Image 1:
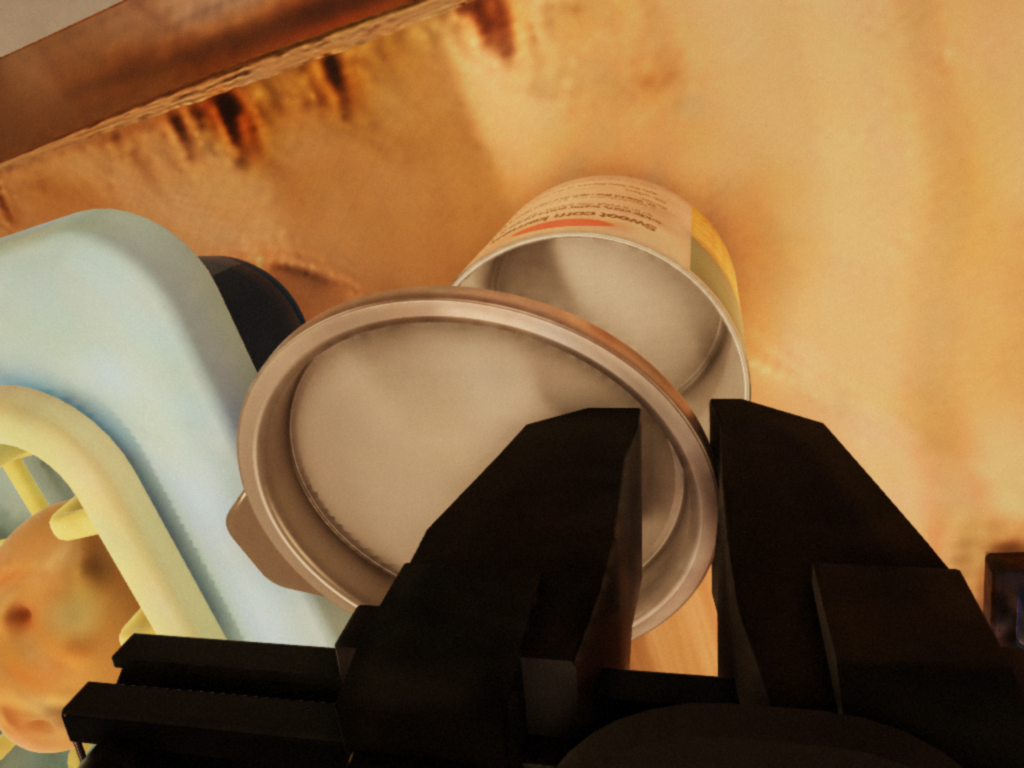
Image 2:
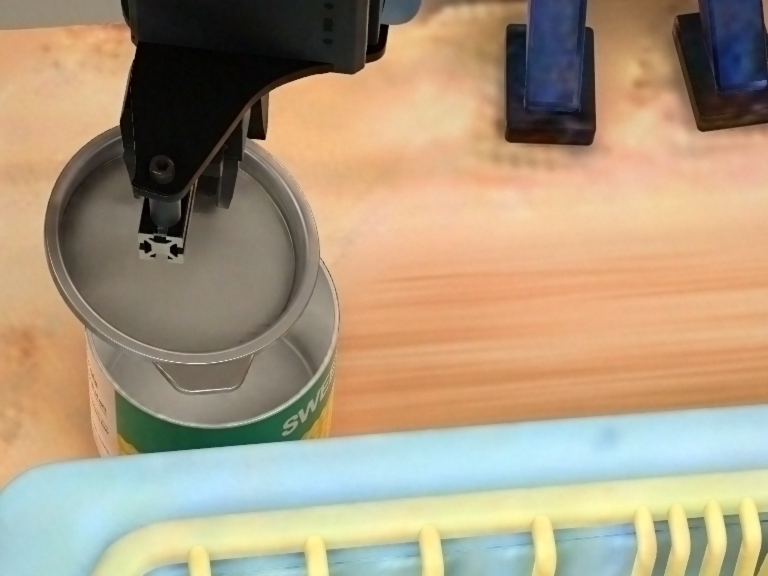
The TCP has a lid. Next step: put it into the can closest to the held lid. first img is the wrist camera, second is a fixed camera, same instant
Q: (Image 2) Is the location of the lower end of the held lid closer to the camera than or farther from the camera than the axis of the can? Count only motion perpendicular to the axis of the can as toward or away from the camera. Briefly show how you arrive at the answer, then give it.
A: Image 2: leading end at x=176, y=255, can at x=212, y=313
Image 1: leading end at x=483, y=465, can at x=577, y=395
Let g be the gap along the axis, d the offset away from image 2's camera, and s the offset to the right in image 2
s ≈ -8.2 mm
In image 2 it looks 12.7 mm out along the axis: 0.47 g + 0.88 d + 0.01 s = 12.7
In image 1 it looks 12.8 mm out along the axis: 0.43 g - 0.42 d + 0.8 s = 12.8
Solving: g = 38.9 mm, d = -6.3 mm
Answer: Closer
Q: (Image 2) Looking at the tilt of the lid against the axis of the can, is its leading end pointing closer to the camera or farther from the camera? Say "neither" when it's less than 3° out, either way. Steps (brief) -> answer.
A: Leading end at x=176, y=255
10 mm back along its center line: x=185, y=235
If it were straight, that would be at x=176, y=233
The difference has a component of 0.9 px closer to the camera
At about 3.95 px/mm, that's 0.9 / 3.95 = 0.2 mm
Its tail end leans asin(0.2 / 10) = 1° that way, so its leading end points farther from the camera
Answer: neither
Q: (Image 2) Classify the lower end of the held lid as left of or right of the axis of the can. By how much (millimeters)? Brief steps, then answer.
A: Leading end at x=176, y=255, can at x=212, y=313
Gap along the axis ≈ 38.7 mm
Pushed straight in, it lands at x=177, y=336
Its miss has a component of 34.9 px left
Scale that way ≈ 4.27 px/mm
Offset = 34.9 / 4.27 = 8.2 mm
Answer: Left, 8.2 mm
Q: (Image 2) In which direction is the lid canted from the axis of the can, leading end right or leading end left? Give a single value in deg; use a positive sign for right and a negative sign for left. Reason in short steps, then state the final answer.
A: Leading end at x=176, y=255
10 mm back along its center line: x=185, y=235
If it were straight, that would be at x=176, y=233
The difference has a component of 8.8 px right
At about 4.55 px/mm, that's 8.8 / 4.55 = 1.9 mm
Its tail end leans asin(1.9 / 10) = 11° that way, so its leading end points left
Answer: -11
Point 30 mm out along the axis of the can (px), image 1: x=550, y=480
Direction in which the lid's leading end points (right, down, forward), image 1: [0.18, -0.57, 0.80]
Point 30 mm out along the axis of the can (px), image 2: x=212, y=251
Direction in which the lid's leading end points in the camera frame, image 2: [-0.25, 0.45, 0.86]
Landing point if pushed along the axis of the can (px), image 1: x=534, y=358
